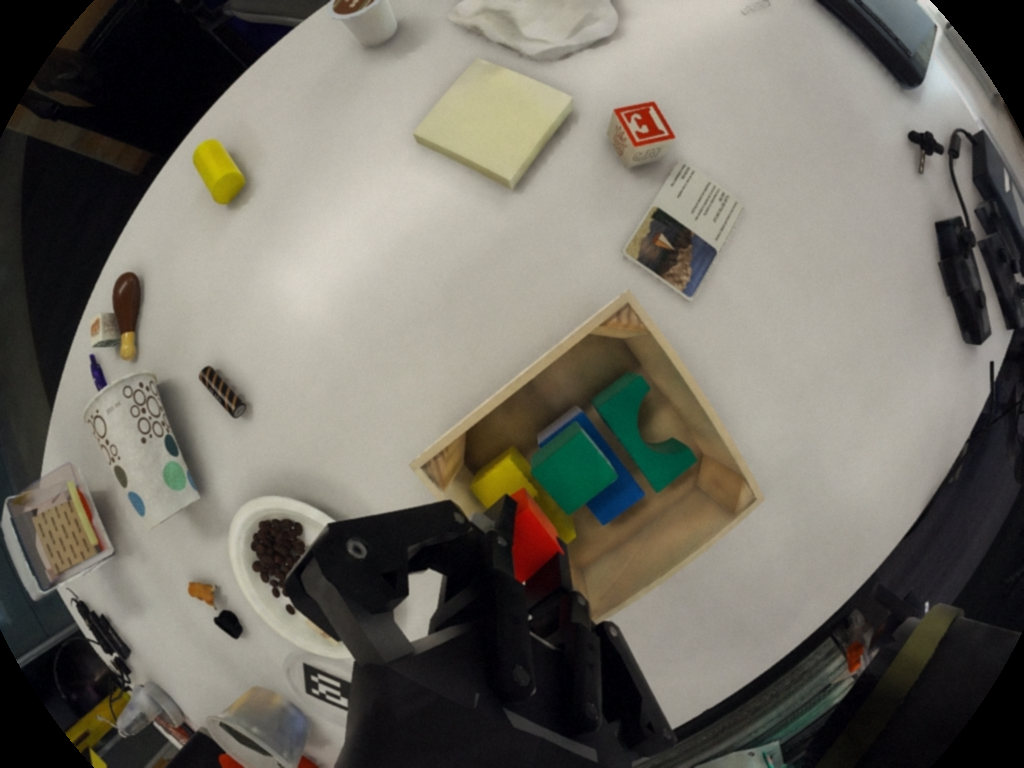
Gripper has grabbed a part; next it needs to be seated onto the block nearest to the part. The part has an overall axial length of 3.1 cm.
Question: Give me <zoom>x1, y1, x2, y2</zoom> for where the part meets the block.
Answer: <zoom>390, 420, 590, 620</zoom>
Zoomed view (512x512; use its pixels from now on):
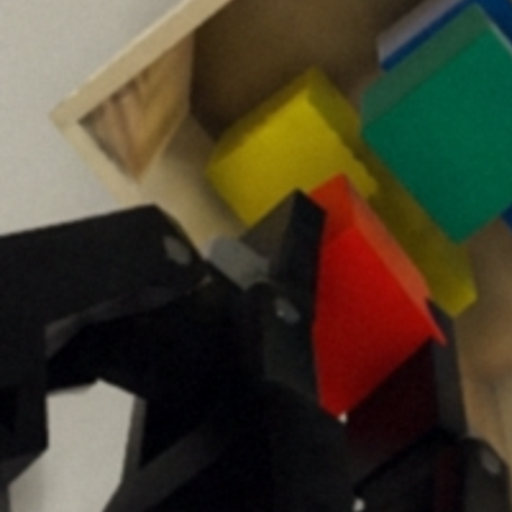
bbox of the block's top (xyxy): [200, 95, 479, 370]
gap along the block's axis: 17.8 mm
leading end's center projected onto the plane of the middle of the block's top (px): (329, 229)
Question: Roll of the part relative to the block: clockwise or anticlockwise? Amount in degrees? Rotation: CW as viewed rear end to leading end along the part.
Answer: clockwise, 3.8°
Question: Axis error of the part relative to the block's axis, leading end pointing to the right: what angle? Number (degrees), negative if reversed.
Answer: -5.9
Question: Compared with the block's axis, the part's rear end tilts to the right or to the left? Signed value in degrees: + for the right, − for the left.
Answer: 5.9
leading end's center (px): (325, 263)
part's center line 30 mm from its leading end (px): (335, 333)
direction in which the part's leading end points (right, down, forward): [-0.05, -0.06, 1.00]
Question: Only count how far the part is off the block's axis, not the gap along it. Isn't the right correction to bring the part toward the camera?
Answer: No
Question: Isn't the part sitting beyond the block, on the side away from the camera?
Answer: No
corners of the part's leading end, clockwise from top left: (223, 246), (342, 168), (424, 278), (309, 351)
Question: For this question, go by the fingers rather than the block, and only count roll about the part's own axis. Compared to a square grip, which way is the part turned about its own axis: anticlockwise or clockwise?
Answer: clockwise
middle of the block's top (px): (342, 240)
